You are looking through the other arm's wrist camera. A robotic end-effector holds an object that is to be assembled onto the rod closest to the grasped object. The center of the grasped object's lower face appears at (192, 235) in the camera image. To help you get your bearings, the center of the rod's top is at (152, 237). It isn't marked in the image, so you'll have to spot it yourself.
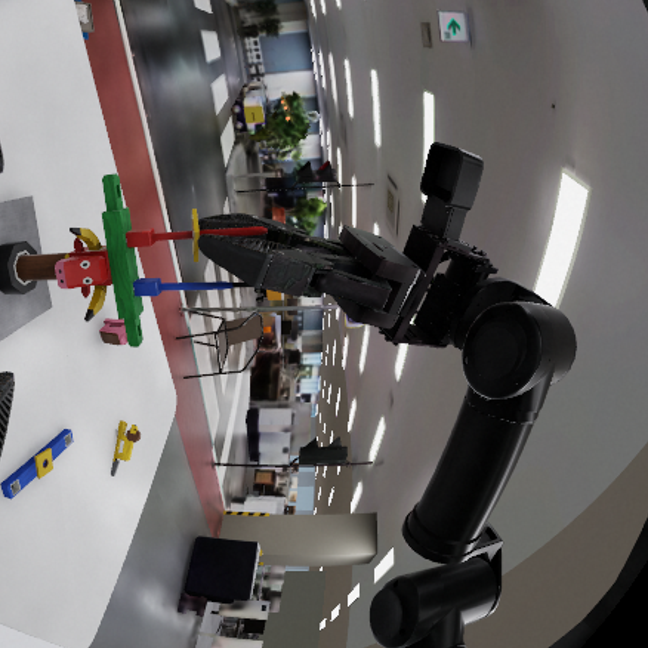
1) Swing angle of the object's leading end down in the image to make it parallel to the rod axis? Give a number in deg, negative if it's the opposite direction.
2
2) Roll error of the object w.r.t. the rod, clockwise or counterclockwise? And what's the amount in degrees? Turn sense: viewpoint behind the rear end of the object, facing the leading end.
Counterclockwise, 27°
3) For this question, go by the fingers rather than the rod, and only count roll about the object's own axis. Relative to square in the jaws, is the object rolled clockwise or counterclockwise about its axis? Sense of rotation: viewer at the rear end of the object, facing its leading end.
Counterclockwise
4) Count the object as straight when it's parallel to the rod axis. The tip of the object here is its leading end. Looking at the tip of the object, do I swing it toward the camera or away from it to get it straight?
Away
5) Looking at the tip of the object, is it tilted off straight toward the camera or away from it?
Toward
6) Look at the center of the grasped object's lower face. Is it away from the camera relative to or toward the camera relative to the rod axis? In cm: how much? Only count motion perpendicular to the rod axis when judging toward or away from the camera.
Can't tell exactly from this view: probably between 1.3 cm toward and 0.1 cm away. I'd look again from closer, or from another side.
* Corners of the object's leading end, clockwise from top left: (191, 208), (194, 232), (193, 262), (191, 238)
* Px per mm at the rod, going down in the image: 1.3
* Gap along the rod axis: 3.2 cm
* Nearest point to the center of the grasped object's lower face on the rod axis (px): (193, 234)
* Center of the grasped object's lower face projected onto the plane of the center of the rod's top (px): (152, 237)
